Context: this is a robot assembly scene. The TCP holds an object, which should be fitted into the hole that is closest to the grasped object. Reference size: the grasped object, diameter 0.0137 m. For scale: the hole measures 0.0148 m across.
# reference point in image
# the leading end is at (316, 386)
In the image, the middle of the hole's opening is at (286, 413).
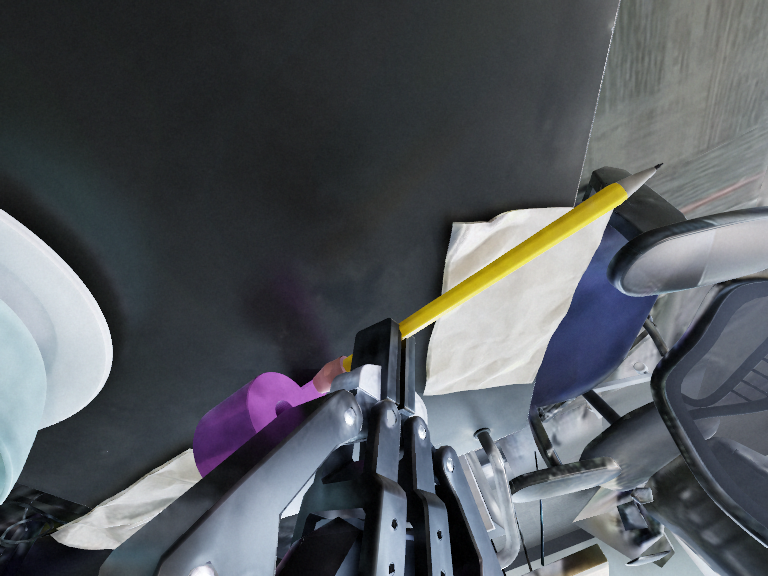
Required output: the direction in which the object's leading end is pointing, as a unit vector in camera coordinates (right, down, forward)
[-0.76, 0.55, 0.36]

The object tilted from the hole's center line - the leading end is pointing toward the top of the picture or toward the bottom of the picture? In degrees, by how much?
1.2 degrees up

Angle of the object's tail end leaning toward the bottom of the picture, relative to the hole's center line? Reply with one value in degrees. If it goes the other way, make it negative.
1.2

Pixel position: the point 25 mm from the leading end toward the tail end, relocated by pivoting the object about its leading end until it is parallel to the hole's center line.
(354, 360)

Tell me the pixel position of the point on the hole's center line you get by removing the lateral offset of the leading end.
(319, 391)

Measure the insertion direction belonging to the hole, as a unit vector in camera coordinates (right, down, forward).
[-0.79, 0.57, 0.20]

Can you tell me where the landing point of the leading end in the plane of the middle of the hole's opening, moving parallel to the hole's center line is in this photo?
(283, 409)

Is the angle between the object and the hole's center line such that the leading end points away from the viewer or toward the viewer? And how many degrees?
9.2 degrees away

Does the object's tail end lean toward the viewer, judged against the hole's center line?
yes

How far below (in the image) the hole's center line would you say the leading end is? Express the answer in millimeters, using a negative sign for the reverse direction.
-3

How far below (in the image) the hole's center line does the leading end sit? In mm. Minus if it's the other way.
-3

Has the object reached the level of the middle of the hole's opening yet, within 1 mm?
no

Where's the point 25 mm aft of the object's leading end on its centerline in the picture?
(352, 363)
